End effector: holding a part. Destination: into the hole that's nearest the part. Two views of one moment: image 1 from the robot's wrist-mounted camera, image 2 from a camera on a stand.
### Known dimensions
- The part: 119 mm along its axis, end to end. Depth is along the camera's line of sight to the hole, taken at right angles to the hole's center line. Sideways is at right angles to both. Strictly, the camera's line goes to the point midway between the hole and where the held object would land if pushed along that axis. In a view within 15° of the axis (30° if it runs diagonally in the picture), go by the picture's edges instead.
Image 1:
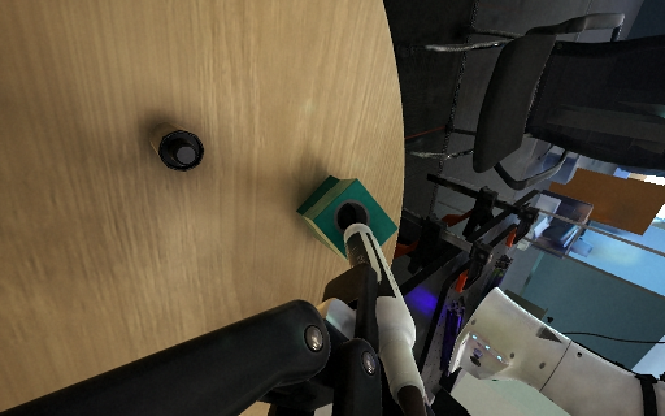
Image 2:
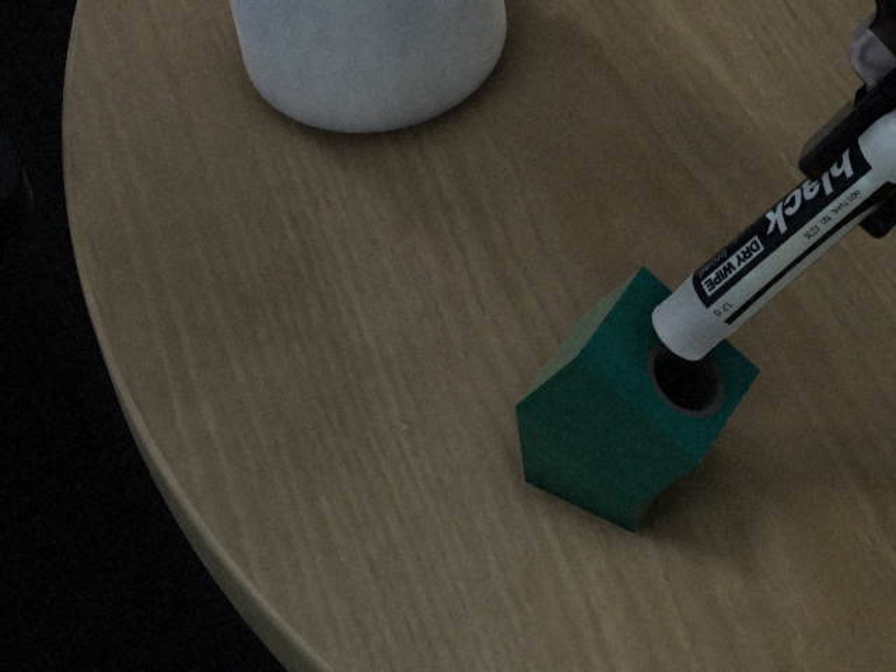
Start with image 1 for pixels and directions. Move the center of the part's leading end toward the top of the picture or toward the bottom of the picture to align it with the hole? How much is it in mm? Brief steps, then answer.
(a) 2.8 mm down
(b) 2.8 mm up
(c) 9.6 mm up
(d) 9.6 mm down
Leading end at (358, 236), hole at (352, 218)
Gap along the axis ≈ 4.8 mm
Pushed straight in, it lands at (355, 235)
Its miss has a component of 15.2 px toward the bottom of the picture
Scale that way ≈ 1.58 px/mm
Offset = 15.2 / 1.58 = 9.6 mm
Answer: c
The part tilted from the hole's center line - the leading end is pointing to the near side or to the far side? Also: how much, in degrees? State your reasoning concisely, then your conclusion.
Leading end at (358, 236)
50 mm back along its center line: (371, 275)
If it were straight, that would be at (398, 254)
The difference has a component of 15.5 px to the near side
At about 1.99 px/mm, that's 15.5 / 1.99 = 7.8 mm
Its tail end leans asin(7.8 / 50) = 9° that way, so its leading end points to the far side
Answer: far side, 9°
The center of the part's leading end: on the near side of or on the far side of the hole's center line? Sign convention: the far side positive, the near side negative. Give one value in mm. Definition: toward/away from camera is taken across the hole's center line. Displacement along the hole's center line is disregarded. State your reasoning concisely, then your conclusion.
Image 1: leading end at (358, 236), hole at (352, 218)
Image 2: leading end at (677, 333), hole at (685, 377)
Let g be the gap along the axis, d the offset away from image 1's camera, and s the offset downward in image 1
s ≈ 9.6 mm
In image 1 it looks 6.7 mm out along the axis: 0.35 g + 0.93 d - 0.07 s = 6.7
In image 2 it looks 5.3 mm out along the axis: 0.64 g - 0.52 d + 0.57 s = 5.3
Solving: g = 4.7 mm, d = 6.1 mm
Answer: 6.1
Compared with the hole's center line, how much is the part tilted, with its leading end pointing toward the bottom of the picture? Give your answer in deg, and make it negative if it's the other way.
-15
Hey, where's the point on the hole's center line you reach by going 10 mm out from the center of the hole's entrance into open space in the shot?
(358, 219)
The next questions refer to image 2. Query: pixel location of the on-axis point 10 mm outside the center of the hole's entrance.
(704, 363)
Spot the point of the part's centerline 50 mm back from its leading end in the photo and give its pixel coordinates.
(799, 228)
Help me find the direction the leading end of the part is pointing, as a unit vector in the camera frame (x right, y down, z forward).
[-0.58, 0.55, 0.60]
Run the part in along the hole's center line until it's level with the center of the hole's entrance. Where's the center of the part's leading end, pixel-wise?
(668, 340)
